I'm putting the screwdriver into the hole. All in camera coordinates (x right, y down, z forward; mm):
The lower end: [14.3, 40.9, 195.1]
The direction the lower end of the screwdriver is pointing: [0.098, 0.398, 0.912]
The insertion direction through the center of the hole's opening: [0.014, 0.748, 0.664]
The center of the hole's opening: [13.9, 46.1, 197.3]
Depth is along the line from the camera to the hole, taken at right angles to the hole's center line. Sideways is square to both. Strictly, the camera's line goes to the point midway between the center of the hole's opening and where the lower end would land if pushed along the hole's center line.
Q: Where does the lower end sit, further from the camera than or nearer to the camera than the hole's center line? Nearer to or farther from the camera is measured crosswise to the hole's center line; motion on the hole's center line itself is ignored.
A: Further
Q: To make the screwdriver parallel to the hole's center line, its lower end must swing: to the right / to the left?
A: Left
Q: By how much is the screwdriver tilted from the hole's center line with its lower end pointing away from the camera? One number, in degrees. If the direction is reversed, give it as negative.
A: 25
